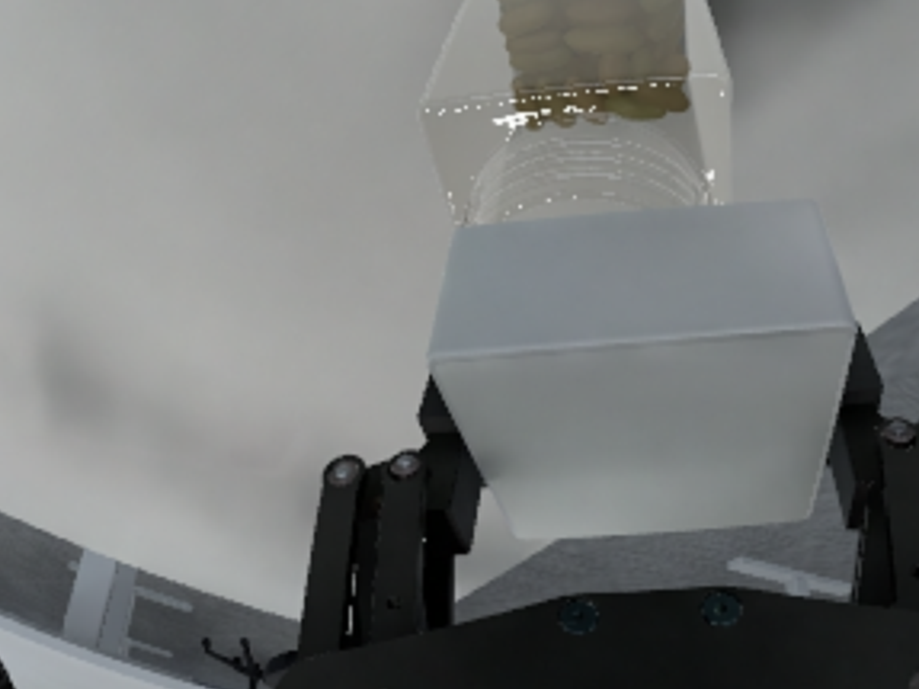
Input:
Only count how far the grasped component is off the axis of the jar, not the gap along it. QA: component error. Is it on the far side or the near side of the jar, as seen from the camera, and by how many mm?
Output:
Far side, 7 mm
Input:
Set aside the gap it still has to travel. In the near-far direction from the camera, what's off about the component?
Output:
It's too far from the camera.
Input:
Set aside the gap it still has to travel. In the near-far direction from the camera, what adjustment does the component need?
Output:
Move it nearer the camera.
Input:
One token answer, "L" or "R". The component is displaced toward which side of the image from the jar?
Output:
R
